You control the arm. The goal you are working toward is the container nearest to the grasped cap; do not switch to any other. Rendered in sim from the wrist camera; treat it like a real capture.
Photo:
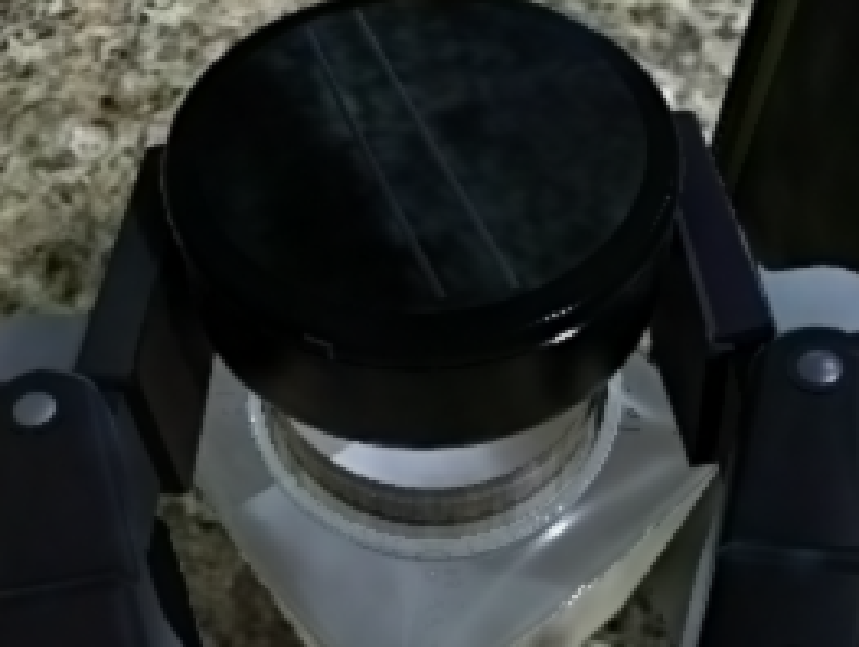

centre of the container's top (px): [432, 333]
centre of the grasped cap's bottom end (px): [425, 249]
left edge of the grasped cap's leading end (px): [193, 251]
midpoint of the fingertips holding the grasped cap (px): [423, 176]
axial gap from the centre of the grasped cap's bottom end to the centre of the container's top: 23.9 mm
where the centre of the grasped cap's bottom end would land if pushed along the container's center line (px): [430, 339]
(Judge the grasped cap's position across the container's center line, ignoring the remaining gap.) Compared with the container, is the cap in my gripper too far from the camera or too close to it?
It's too close to the camera.
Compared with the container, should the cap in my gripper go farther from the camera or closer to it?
It should go farther from the camera.
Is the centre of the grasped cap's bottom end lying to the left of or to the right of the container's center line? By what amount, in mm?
left, 0.2 mm
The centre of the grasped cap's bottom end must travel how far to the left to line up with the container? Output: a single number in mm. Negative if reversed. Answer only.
-0.2
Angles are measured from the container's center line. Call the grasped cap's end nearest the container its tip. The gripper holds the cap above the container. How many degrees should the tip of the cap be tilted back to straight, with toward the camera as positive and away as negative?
-7.6°
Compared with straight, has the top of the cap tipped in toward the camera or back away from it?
It has tipped 7.6 degrees back away from the camera.
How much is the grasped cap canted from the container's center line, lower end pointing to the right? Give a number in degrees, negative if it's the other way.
-0.4
